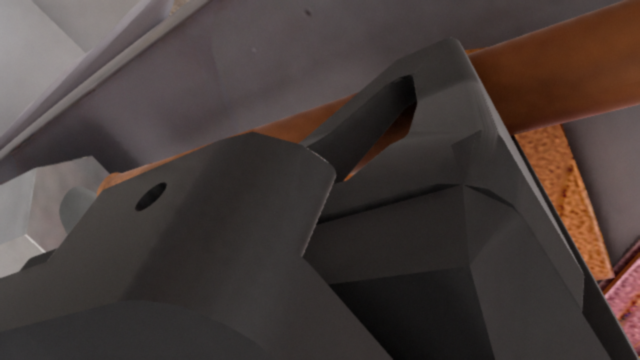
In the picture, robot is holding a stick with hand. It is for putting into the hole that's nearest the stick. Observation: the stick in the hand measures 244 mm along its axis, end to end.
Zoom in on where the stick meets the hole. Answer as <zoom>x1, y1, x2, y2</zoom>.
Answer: <zoom>30, 140, 180, 290</zoom>
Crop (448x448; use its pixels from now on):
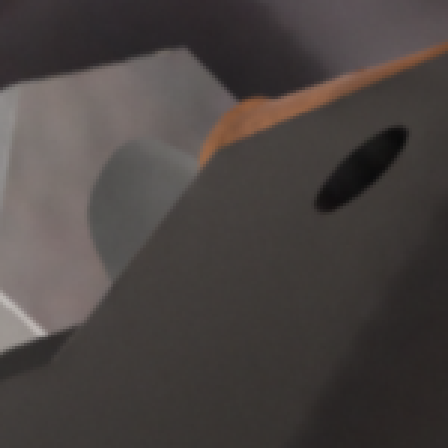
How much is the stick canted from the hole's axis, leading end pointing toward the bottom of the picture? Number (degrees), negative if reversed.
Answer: -2.9
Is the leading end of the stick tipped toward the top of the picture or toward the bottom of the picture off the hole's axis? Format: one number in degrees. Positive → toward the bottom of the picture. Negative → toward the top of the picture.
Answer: -2.9
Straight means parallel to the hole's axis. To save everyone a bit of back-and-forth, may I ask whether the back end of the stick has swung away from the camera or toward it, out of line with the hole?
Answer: Toward
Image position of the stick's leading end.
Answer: [269, 188]
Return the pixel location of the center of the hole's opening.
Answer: [165, 227]
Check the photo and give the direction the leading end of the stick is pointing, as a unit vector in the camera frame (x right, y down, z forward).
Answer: [-0.73, 0.18, 0.66]
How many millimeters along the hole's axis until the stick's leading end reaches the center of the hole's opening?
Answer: 19 mm
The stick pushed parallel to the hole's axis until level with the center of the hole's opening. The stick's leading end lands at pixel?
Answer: [168, 228]
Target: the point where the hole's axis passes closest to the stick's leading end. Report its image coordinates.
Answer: [267, 187]
